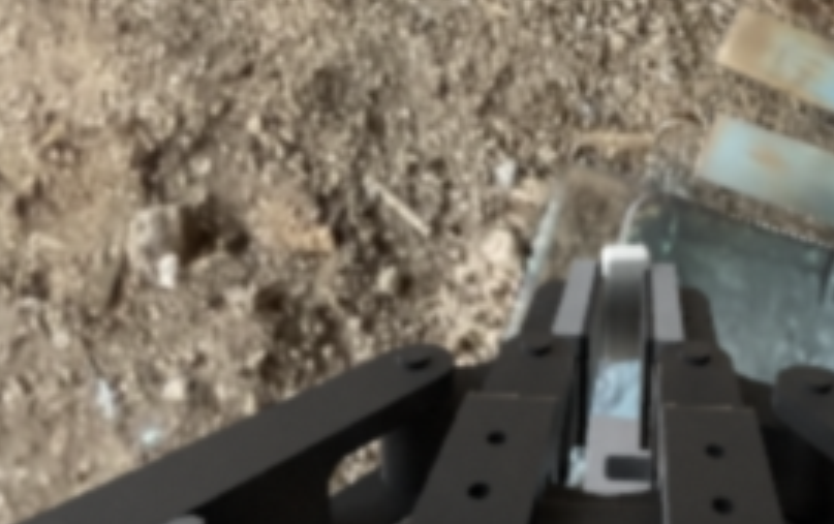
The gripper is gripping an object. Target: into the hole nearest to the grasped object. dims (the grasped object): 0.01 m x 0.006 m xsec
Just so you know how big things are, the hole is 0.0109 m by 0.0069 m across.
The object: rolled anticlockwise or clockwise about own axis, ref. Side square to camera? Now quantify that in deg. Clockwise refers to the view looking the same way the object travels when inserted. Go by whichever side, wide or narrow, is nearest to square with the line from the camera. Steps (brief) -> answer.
Across its leading end, its midline runs from (600, 358) to (643, 354)
Square to the camera, that would run from (600, 355) to (643, 357)
So it's rolled about 12° anticlockwise
So: 12° anticlockwise
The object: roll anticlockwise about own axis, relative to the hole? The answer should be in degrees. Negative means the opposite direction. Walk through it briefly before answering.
Across its leading end, its midline runs from (600, 358) to (643, 354)
Matched to the hole, that would run from (600, 355) to (643, 357)
So it's rolled about 12° anticlockwise
So: 12
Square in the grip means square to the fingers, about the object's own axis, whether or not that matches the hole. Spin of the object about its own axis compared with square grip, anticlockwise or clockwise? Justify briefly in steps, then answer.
Across its leading end, its midline runs from (600, 358) to (643, 354)
Square in the fingers, that would run from (600, 354) to (643, 357)
So it's rolled about 13° anticlockwise
So: anticlockwise
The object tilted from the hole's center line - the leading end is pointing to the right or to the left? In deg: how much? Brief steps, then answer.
Leading end at (621, 356)
20 mm back along its center line: (625, 281)
If it were straight, that would be at (625, 281)
The difference has a component of 0.6 px to the left
At about 4.6 px/mm, that's 0.6 / 4.6 = 0.1 mm
Its rear end leans asin(0.1 / 20) = 0° that way
So: 0°
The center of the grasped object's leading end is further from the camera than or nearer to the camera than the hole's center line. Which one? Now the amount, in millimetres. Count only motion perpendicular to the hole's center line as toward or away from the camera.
7.9 mm further
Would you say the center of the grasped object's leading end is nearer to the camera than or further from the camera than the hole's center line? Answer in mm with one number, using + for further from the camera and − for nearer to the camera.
7.9
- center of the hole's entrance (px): (629, 468)
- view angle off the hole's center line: 43°
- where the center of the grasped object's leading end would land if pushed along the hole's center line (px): (617, 441)
